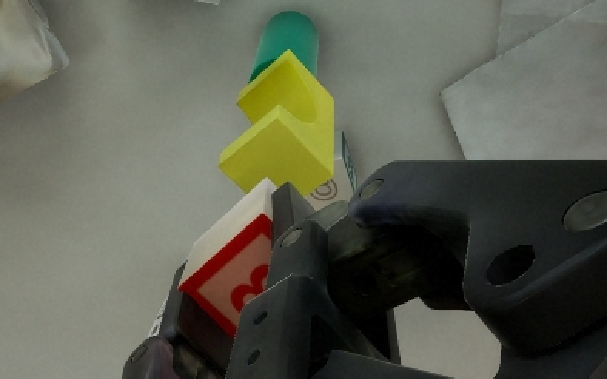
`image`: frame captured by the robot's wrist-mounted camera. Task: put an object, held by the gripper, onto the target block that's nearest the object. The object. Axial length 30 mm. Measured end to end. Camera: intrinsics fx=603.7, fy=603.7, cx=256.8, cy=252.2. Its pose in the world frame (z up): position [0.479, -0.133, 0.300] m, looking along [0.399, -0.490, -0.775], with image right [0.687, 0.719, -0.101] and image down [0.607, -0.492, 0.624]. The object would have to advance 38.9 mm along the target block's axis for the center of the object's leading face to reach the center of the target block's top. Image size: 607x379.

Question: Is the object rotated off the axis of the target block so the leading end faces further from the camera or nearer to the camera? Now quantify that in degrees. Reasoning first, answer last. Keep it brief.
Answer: If it were straight, the object would be seen about 38° from end-on
It's seen about 23° from end-on
Its tail end leans 38 - 23 = 15° nearer to the camera, so its leading end points further from the camera
So: further, 15°
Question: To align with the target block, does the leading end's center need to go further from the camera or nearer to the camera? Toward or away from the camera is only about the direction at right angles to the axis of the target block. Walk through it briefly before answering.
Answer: Leading end at (264, 245), target block at (275, 171)
Gap along the axis ≈ 38.9 mm
Pushed straight on, it lands at (275, 176)
Its miss has a component of 4.9 px further from the camera
Scale that way ≈ 2.5 px/mm
Offset = 4.9 / 2.5 = 2.0 mm
So: nearer
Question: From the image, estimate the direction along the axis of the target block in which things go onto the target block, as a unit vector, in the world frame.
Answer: [0.00, 0.00, -1.00]
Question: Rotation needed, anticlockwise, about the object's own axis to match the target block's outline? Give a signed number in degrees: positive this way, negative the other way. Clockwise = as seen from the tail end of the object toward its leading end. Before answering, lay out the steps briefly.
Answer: Across its leading end, its midline runs from (228, 210) to (299, 279)
Matched to the target block, that would run from (229, 209) to (298, 280)
So it's rolled about 1° anticlockwise
So: -1
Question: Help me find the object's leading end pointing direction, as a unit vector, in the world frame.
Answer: [0.15, -0.22, -0.96]
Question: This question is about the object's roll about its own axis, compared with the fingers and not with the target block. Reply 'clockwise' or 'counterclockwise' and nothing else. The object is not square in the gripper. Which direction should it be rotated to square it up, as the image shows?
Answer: clockwise
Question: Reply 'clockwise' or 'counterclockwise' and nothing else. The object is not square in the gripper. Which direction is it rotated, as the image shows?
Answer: counterclockwise
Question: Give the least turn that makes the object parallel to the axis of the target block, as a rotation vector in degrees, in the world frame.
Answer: [13, 9, 0]
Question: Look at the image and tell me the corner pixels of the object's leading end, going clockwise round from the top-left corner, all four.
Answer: (192, 243), (266, 175), (337, 248), (263, 309)
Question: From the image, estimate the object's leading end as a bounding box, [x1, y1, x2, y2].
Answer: [192, 175, 337, 309]
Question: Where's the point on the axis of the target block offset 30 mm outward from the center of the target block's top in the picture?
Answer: (267, 222)
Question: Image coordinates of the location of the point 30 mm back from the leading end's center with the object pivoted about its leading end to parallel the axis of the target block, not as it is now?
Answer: (254, 318)
